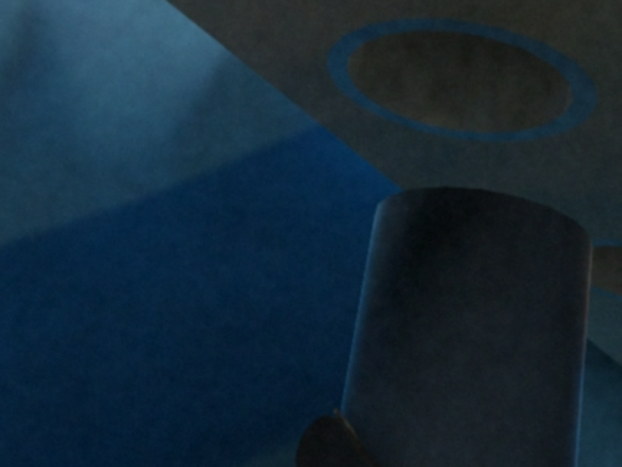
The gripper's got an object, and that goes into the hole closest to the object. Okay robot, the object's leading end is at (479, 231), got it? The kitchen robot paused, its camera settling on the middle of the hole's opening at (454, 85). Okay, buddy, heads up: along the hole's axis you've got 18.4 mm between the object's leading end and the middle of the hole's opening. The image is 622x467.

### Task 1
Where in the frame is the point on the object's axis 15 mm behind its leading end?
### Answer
(465, 339)
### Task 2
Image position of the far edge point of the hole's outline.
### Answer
(448, 129)
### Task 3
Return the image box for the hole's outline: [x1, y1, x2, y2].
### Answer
[348, 30, 572, 133]
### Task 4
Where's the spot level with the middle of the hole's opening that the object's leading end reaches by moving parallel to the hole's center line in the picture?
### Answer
(499, 109)
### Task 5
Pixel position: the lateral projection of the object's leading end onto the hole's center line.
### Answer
(430, 207)
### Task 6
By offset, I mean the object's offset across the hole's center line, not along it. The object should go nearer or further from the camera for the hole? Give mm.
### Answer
Nearer, 5.3 mm.
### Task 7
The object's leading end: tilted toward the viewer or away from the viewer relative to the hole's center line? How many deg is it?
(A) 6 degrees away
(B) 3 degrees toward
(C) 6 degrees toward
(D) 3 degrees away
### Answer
D
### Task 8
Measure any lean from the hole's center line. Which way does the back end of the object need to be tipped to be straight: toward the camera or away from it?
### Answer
The back end needs to be tipped away from the camera.
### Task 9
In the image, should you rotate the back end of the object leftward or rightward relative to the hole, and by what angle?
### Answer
Leftward, 2°
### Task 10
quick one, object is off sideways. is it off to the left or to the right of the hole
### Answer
to the right
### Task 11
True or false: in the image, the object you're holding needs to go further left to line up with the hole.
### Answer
True
